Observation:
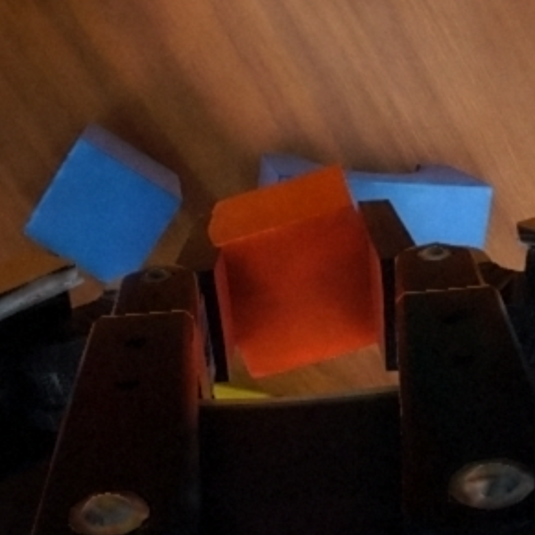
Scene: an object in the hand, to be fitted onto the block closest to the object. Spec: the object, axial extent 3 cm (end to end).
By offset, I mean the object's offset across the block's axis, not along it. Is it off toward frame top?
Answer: Yes
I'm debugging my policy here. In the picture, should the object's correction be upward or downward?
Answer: Downward
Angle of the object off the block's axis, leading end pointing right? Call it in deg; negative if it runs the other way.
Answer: 11.1
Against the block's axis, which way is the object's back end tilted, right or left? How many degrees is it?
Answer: Left, 11.1°
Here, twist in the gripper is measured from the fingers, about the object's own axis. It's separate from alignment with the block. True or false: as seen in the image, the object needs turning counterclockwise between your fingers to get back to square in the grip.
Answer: False
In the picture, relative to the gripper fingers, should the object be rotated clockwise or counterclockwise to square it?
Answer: It should be rotated clockwise.
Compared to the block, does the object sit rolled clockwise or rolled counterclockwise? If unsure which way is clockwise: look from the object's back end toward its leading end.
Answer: Counterclockwise
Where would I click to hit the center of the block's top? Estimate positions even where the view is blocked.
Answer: [386, 235]
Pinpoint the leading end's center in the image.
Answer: [297, 240]
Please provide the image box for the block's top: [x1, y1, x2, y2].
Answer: [266, 173, 495, 285]
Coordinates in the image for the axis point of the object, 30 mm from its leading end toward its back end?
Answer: [299, 295]
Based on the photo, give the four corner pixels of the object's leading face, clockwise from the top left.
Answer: [214, 201], [339, 162], [376, 275], [257, 311]
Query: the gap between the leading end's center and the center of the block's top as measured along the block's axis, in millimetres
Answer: 16 mm
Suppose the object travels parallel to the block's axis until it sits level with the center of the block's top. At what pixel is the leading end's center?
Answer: [283, 219]
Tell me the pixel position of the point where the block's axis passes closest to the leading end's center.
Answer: [408, 255]
